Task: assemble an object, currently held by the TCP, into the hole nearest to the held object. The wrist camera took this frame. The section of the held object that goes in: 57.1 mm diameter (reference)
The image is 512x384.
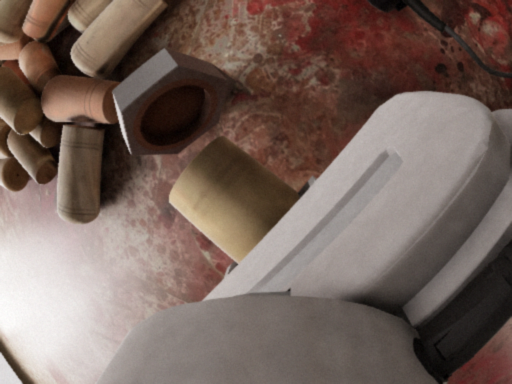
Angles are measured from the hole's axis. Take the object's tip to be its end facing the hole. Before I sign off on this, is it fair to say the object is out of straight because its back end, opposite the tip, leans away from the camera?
Yes
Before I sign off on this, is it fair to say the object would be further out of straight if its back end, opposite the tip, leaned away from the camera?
Yes
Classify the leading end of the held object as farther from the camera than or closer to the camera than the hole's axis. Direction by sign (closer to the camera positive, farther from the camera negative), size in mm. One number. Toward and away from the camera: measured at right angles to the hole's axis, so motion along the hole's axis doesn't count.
-0.6
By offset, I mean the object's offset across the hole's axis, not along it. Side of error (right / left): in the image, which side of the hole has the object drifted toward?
Left
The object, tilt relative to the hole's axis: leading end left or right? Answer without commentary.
Left
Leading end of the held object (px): (196, 169)
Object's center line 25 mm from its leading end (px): (225, 193)
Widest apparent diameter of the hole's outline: 79 px
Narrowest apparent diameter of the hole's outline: 50 px
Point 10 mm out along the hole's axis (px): (182, 126)
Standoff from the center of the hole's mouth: 45.7 mm
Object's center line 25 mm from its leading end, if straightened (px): (215, 199)
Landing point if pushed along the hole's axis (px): (169, 123)
